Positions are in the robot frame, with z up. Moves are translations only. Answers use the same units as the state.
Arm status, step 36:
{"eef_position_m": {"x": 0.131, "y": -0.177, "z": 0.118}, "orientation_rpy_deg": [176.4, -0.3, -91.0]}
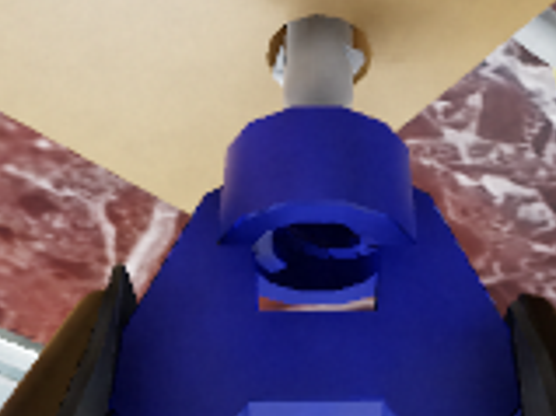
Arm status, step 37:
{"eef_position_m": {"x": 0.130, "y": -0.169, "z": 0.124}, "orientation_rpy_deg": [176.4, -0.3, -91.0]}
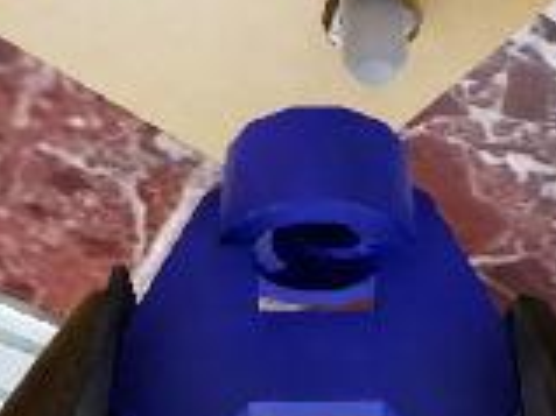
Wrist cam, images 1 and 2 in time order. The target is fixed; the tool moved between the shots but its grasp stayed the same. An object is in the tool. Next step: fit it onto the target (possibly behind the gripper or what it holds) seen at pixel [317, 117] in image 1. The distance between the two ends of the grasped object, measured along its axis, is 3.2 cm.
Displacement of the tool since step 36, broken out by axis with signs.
{"x": -0.001, "y": 0.008, "z": 0.006}
